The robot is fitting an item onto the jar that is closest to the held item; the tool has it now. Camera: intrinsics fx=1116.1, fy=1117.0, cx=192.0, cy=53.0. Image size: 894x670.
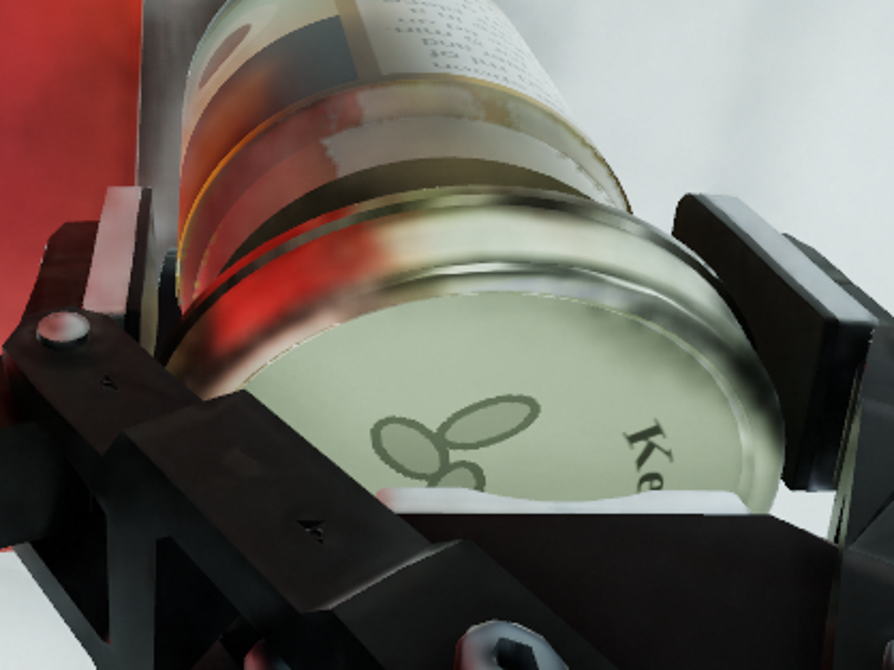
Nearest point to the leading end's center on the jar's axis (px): [456, 466]
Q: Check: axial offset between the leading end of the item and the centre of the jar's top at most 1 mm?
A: No
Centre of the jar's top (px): [428, 366]
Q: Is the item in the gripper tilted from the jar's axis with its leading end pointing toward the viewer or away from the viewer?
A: Toward
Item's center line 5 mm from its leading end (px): [451, 462]
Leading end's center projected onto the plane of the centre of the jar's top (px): [415, 331]
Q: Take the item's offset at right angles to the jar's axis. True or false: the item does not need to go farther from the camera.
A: False
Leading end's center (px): [442, 429]
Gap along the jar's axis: 19.5 mm
